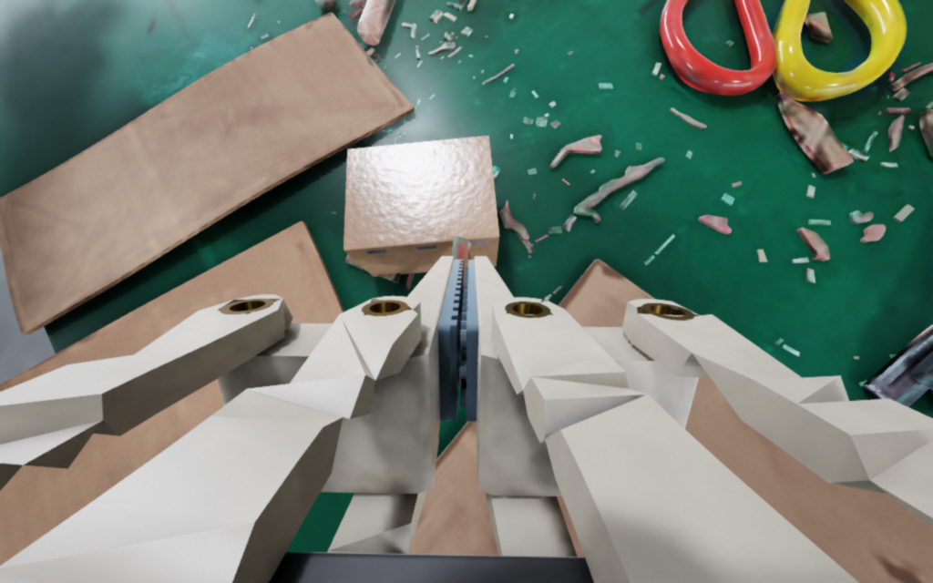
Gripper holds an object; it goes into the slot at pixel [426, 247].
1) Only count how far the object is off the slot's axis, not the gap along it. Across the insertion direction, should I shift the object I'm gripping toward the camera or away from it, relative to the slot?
I should shift it away from the camera.
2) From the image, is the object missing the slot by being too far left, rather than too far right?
No
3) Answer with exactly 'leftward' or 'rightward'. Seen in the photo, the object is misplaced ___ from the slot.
rightward
